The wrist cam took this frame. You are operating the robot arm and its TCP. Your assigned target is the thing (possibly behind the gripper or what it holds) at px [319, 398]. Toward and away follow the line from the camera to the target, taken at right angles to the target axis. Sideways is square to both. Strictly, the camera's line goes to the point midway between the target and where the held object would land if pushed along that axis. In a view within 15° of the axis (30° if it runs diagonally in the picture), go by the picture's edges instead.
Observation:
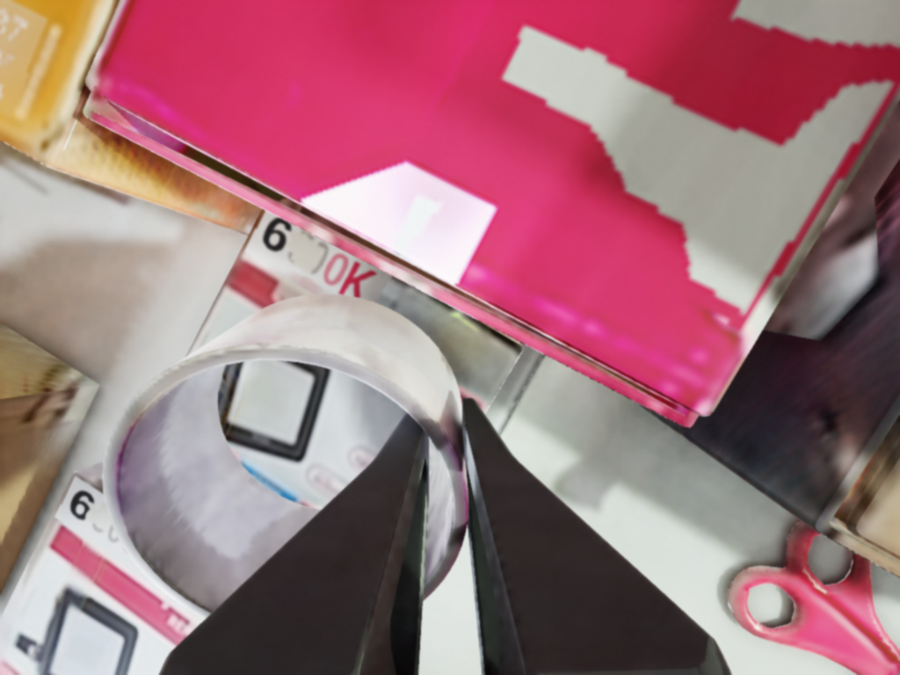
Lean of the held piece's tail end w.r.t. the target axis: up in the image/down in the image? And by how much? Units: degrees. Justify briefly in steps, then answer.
Leading end at [336, 416]
30 mm back along its center line: [307, 475]
If it were straight, that would be at [289, 441]
The difference has a component of 38.7 px down in the image
At about 4.03 px/mm, that's 38.7 / 4.03 = 9.6 mm
Its tail end leans asin(9.6 / 30) = 19° that way, so its leading end points up in the image
Answer: down, 19°
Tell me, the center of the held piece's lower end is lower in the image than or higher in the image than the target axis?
lower
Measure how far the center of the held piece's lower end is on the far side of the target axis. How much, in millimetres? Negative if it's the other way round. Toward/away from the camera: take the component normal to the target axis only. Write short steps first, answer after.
Leading end at [336, 416], target at [319, 398]
Gap along the axis ≈ 16.6 mm
Pushed straight on, it lands at [354, 406]
Its miss has a component of 28.9 px toward the camera
Scale that way ≈ 2.68 px/mm
Offset = 28.9 / 2.68 = 10.8 mm
Answer: -10.8
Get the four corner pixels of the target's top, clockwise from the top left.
[266, 194], [526, 346], [372, 603], [137, 444]
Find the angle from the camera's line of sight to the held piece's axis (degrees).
32°
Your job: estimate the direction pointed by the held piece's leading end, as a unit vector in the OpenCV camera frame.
[-0.01, -0.32, 0.95]
